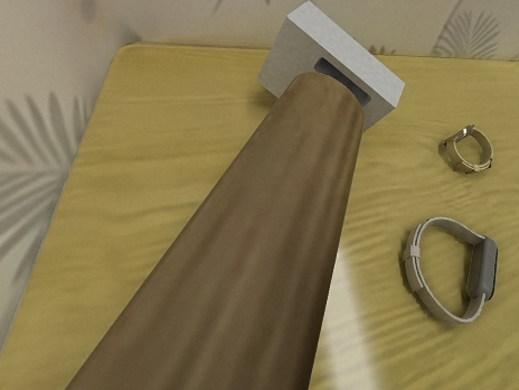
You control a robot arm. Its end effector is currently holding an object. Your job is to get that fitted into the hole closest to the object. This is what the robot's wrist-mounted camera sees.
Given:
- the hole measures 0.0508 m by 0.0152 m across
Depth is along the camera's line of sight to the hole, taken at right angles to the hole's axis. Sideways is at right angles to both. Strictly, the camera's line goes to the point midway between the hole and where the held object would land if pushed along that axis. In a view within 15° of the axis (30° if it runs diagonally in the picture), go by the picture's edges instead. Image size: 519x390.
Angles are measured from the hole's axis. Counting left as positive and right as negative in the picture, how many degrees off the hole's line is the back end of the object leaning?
-6°
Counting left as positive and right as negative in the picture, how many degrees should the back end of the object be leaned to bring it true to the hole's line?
6°
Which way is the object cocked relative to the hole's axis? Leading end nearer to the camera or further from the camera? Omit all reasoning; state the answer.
further
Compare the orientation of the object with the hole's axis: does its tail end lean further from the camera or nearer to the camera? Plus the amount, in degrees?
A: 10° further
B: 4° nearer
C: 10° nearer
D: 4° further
C
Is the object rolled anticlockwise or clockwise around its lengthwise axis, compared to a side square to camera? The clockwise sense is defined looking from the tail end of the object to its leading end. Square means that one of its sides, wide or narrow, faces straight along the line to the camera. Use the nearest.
clockwise
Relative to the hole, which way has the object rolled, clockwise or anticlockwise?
anticlockwise
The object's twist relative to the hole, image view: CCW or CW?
CCW
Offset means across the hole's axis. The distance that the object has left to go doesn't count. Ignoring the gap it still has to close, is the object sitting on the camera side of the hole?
Yes
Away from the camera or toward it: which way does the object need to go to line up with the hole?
away
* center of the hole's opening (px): (342, 83)
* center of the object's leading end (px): (334, 88)
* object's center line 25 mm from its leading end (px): (325, 108)
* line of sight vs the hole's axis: 40°
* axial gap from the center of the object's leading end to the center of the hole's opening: 26 mm
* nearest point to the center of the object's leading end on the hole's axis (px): (328, 103)
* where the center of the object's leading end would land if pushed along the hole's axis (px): (348, 68)
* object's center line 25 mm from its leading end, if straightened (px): (318, 110)
